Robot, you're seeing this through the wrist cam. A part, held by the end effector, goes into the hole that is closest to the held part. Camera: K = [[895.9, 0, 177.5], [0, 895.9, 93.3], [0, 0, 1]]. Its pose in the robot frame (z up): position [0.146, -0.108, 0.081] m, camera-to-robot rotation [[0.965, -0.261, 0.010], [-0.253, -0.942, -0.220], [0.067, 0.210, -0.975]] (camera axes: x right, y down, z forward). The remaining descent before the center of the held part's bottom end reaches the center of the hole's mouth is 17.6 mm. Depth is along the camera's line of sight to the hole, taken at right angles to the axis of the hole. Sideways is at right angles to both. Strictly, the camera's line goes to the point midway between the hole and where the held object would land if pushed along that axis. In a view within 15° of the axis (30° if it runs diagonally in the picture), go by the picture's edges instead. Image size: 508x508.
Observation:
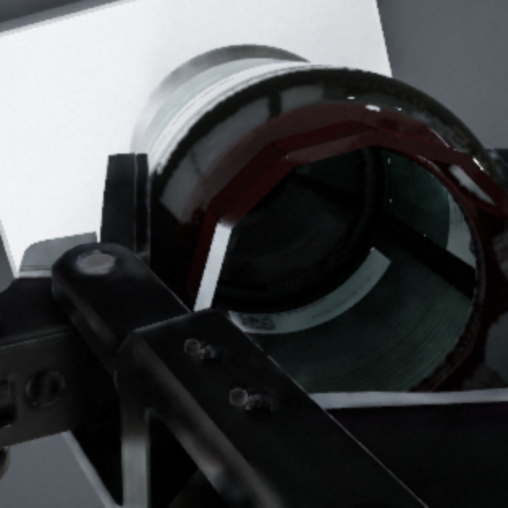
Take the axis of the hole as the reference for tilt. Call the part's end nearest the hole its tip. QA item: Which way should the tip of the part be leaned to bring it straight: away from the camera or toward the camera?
The tip should be leaned 8° toward the camera.
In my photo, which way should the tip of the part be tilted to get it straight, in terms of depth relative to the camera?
Toward the camera
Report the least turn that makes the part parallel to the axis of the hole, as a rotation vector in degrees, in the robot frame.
[9, -2, 0]
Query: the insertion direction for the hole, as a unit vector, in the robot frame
[0.00, 0.00, -1.00]
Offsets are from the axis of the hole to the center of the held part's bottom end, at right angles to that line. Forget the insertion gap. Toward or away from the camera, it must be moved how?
Toward the camera
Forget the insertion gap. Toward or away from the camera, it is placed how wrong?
Too far away from the camera
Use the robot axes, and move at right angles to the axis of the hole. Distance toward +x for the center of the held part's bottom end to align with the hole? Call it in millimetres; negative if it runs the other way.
-0.2
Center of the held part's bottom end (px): (256, 180)
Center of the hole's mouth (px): (245, 158)
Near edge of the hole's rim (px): (194, 56)
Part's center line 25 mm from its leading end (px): (271, 197)
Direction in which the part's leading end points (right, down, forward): [-0.05, -0.06, 1.00]
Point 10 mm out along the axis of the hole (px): (250, 169)
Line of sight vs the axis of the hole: 18°
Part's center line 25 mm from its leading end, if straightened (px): (272, 213)
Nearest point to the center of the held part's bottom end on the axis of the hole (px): (254, 177)
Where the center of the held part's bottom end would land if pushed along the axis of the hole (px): (246, 161)
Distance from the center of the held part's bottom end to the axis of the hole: 0.9 mm
